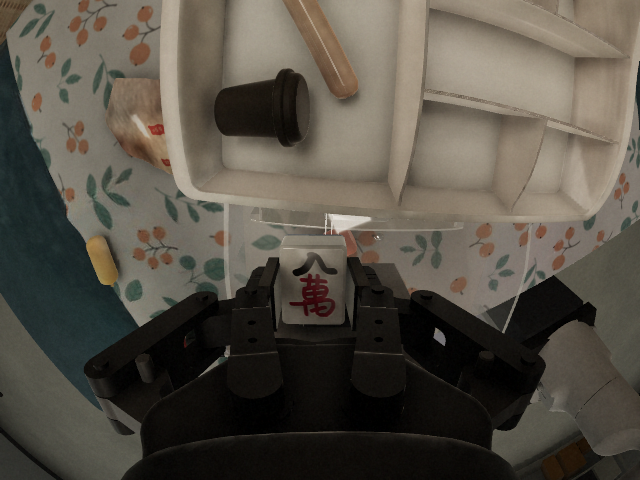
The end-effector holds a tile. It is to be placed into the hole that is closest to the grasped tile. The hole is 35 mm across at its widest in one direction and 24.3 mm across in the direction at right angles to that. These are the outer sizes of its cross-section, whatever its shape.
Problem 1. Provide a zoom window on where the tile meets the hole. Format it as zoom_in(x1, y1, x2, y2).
zoom_in(220, 160, 430, 370)
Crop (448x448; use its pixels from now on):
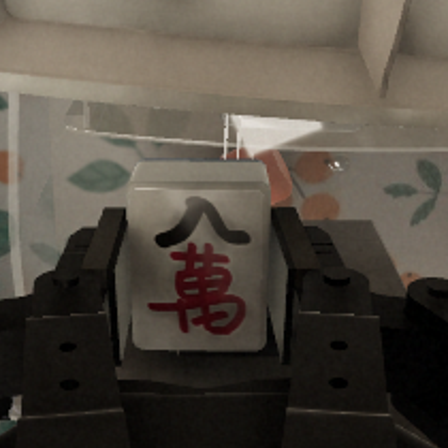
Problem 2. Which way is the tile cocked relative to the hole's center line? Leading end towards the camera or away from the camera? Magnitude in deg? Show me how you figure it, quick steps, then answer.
If it were straight, the tile would be seen about 53° from end-on
It's seen about 60° from end-on
Its back end leans 60 - 53 = 7° away from the camera, so its leading end points towards the camera
=> towards, 7°
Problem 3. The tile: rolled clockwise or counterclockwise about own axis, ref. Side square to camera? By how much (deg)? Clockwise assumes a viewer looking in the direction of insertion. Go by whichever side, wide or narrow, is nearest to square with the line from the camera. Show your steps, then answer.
Across its leading end, its midline runs from (138, 330) to (262, 331)
Square to the camera, that would run from (138, 331) to (262, 330)
So it's rolled about 2° clockwise
=> clockwise, 2°
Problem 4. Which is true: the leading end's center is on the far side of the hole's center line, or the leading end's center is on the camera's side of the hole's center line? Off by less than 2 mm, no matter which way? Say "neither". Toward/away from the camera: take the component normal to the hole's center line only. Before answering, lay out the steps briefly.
Leading end at (200, 331), hole at (244, 328)
Gap along the axis ≈ 2.6 mm
Pushed straight in, it lands at (200, 339)
Its miss has a component of 12.7 px towards the camera
Scale that way ≈ 2.31 px/mm
Offset = 12.7 / 2.31 = 5.5 mm
=> camera's side
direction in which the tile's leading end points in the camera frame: [0.00, 0.96, 0.28]
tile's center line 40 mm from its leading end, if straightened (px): (203, 189)
